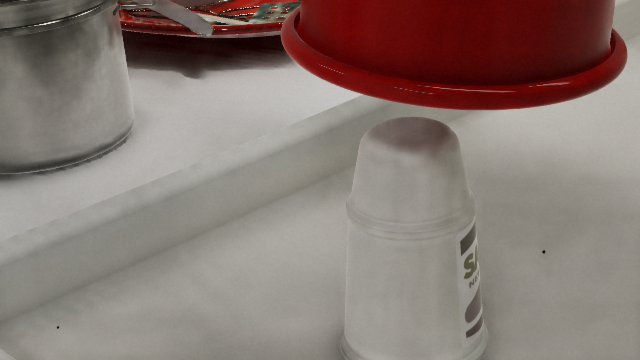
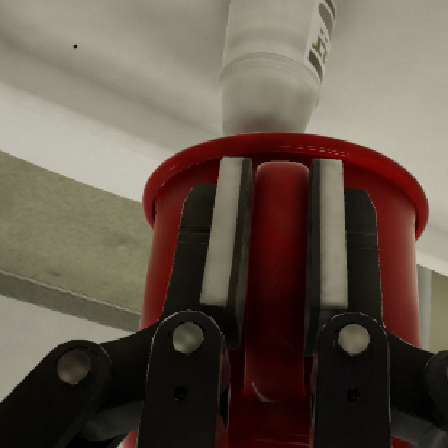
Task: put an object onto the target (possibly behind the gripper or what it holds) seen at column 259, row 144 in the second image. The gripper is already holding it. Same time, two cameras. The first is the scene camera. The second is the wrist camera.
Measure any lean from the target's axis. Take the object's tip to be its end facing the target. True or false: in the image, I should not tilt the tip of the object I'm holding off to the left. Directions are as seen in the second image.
True
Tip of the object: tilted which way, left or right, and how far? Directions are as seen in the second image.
5.2° to the left
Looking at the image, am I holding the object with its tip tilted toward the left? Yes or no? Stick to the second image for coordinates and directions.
Yes
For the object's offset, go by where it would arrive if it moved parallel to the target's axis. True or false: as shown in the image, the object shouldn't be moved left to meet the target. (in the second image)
False
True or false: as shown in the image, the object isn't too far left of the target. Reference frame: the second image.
True
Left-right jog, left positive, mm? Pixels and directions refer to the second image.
12 mm
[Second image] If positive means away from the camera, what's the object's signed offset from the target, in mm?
-2 mm
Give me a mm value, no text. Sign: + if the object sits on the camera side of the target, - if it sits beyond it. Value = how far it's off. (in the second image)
2
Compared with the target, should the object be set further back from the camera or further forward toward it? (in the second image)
Further back
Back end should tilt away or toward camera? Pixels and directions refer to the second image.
away
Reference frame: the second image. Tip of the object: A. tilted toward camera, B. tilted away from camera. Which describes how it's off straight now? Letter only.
B
